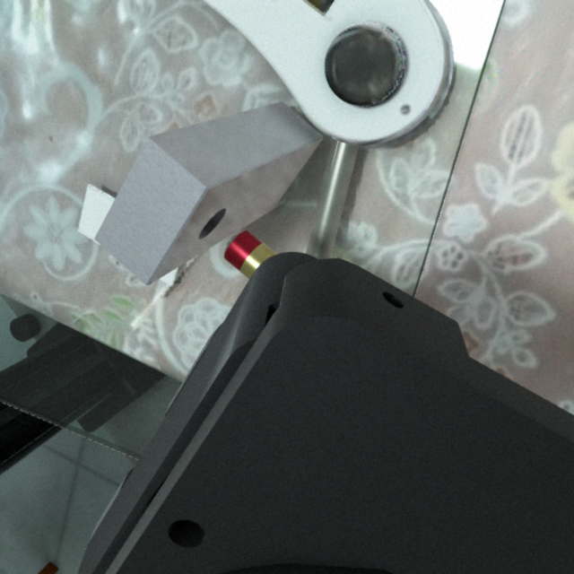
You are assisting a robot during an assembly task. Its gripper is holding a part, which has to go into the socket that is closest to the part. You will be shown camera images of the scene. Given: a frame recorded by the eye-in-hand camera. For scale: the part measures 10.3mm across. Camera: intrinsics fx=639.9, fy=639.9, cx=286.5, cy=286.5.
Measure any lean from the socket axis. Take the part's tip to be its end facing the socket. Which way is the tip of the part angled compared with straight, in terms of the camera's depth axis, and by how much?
Away from the camera, 4°
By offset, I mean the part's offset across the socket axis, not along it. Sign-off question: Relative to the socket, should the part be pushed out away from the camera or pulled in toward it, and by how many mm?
Out away from the camera, 5.2 mm
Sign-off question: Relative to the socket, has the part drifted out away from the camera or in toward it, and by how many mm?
In toward the camera, 5.2 mm
